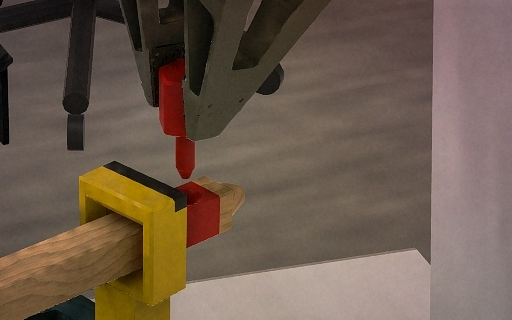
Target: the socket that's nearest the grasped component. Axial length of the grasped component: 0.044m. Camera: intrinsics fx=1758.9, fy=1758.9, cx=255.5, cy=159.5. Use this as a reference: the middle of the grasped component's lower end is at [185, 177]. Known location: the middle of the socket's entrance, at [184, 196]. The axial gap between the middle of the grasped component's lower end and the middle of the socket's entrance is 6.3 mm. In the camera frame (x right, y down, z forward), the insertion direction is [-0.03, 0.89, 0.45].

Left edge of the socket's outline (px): [167, 196]
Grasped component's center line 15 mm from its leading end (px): [185, 142]
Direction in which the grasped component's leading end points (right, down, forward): [-0.02, 0.82, 0.57]
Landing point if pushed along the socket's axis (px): [185, 193]
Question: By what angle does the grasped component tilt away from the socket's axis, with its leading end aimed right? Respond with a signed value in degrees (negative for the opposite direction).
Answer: 1
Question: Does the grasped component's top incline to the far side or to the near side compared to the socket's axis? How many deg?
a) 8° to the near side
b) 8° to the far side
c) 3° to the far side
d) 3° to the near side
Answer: a
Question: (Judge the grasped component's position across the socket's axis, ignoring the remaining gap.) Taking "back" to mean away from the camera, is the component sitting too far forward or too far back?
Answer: too far back
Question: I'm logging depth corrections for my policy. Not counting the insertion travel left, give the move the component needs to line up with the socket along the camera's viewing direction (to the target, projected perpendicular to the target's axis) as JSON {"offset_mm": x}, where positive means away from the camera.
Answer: {"offset_mm": -2.8}
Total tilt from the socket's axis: 8°
